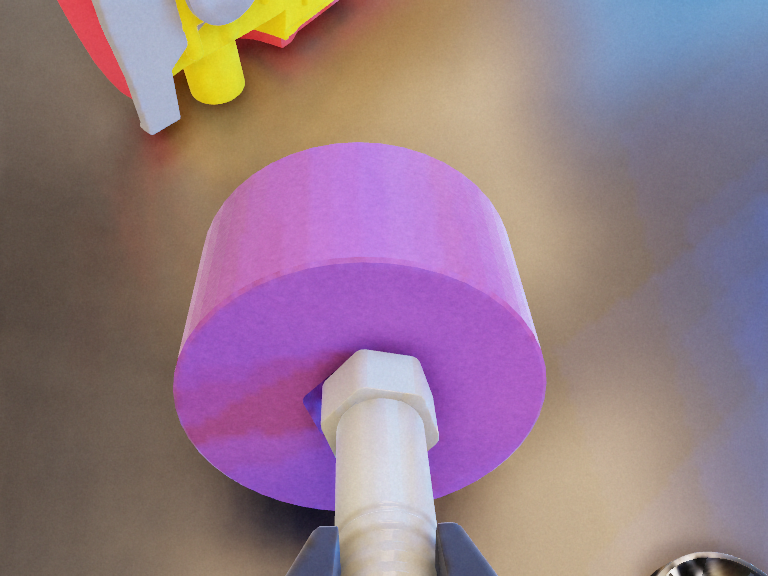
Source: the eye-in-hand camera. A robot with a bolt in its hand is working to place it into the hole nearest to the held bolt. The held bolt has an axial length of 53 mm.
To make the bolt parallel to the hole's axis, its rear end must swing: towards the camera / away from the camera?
away
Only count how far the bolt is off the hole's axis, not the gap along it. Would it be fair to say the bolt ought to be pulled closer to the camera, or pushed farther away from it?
pushed
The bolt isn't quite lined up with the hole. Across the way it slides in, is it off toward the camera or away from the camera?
toward
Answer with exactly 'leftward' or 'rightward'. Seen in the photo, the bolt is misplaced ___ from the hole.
rightward
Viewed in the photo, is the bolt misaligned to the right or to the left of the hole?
Right
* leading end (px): (378, 392)
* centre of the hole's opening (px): (361, 405)
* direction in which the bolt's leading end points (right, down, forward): [-0.04, -0.51, 0.86]
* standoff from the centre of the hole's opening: 3.0 mm
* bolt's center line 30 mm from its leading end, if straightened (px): (386, 537)
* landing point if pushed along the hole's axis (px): (377, 380)
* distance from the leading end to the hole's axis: 7.5 mm
